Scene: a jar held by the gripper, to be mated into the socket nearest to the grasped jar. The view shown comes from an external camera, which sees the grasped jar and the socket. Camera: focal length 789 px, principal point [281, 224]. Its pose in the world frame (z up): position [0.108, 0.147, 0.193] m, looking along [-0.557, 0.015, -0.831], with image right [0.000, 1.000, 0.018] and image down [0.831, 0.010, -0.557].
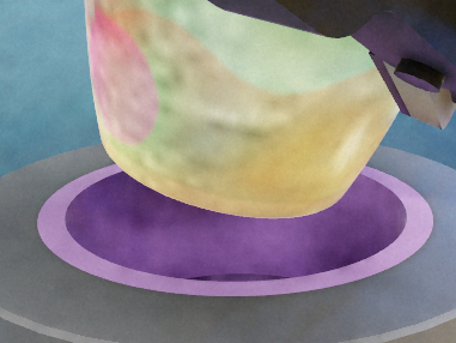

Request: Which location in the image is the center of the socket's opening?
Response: [237, 205]
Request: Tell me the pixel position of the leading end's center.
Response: [225, 158]
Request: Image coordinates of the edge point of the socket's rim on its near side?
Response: [240, 281]
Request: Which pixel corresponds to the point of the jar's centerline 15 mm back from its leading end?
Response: [243, 80]
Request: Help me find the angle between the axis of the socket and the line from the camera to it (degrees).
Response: 69
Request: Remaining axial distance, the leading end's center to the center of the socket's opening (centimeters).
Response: 0.74 cm
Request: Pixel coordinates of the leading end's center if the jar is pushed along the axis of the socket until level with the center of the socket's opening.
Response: [226, 197]
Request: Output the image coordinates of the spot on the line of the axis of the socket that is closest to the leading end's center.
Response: [237, 166]
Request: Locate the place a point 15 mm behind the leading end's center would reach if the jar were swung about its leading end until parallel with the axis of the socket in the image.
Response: [224, 75]
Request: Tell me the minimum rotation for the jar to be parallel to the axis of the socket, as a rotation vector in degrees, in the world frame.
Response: [11, -5, 7]
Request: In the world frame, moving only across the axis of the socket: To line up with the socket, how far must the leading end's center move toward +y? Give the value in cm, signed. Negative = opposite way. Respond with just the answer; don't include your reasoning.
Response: +0.23
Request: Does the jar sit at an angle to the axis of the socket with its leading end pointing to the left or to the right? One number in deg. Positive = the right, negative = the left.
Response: -13
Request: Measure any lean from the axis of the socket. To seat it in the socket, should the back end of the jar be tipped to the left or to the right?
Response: left
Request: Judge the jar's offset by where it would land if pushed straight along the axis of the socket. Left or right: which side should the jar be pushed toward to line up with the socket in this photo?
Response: right
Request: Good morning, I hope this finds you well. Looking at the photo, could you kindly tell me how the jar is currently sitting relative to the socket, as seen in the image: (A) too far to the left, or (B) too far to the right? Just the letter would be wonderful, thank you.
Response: A
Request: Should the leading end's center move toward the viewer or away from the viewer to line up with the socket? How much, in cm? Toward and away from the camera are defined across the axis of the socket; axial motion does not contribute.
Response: 0.43 cm toward
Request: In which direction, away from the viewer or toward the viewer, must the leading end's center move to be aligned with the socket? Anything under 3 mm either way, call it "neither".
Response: toward
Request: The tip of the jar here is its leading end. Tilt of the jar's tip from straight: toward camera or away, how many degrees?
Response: Away, 6°
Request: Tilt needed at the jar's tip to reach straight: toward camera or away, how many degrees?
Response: Toward, 6°
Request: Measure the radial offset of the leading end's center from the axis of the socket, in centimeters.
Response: 0.48
